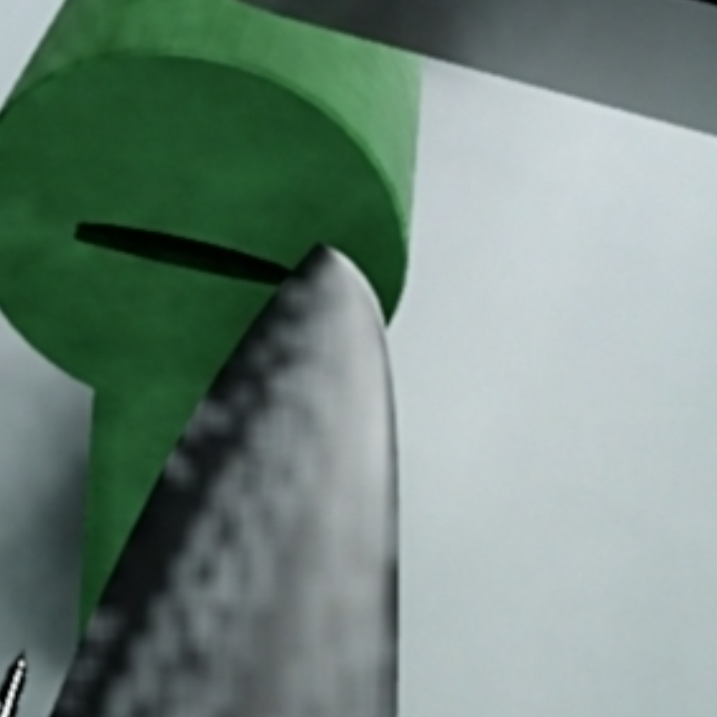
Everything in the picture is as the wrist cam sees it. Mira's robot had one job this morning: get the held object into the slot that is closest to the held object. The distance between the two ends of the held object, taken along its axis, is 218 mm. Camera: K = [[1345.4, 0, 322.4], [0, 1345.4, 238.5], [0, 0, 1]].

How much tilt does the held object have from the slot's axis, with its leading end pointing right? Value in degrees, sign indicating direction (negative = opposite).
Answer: 2

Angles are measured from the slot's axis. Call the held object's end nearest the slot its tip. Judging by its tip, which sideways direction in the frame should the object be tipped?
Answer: Left

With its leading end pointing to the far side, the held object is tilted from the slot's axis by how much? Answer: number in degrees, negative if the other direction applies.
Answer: -1

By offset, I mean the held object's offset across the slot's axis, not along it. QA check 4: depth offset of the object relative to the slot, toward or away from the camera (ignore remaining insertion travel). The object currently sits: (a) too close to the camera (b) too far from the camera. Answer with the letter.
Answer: a

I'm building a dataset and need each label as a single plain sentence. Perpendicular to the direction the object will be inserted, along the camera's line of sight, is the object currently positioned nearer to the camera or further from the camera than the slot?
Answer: It is positioned nearer to the camera.
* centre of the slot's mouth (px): [183, 252]
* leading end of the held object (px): [332, 250]
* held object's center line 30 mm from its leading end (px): [265, 584]
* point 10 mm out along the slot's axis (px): [159, 330]
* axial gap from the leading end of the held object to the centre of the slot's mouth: 10.3 mm
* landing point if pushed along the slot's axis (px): [344, 172]
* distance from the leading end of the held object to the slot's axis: 15.5 mm
